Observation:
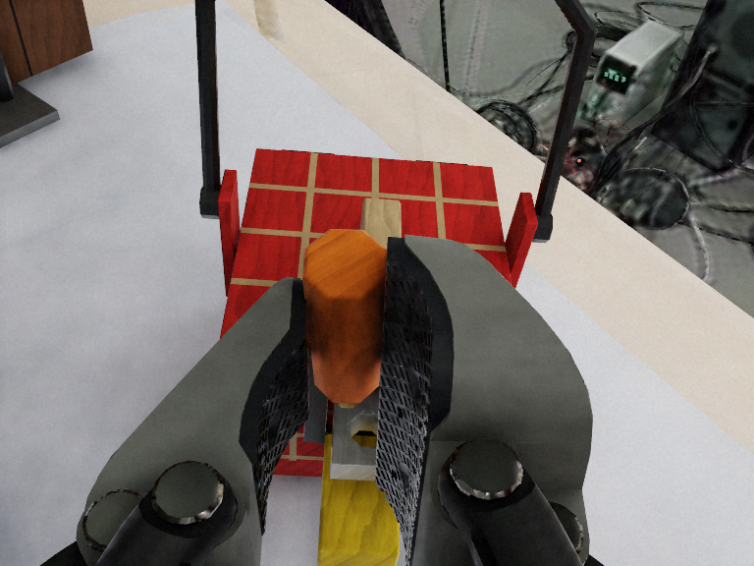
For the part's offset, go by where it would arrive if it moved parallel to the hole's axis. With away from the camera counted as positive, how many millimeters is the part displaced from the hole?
1 mm
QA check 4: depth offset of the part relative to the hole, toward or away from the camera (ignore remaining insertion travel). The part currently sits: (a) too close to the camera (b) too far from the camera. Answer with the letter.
b
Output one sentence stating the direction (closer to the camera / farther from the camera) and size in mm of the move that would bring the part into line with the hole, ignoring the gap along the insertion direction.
Move it 1 mm closer to the camera.
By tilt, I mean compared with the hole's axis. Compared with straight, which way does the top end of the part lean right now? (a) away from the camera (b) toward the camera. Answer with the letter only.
b
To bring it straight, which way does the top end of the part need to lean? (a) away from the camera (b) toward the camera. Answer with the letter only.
a
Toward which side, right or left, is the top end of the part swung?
left
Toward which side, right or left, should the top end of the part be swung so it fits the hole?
right
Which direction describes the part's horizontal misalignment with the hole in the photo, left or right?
Left
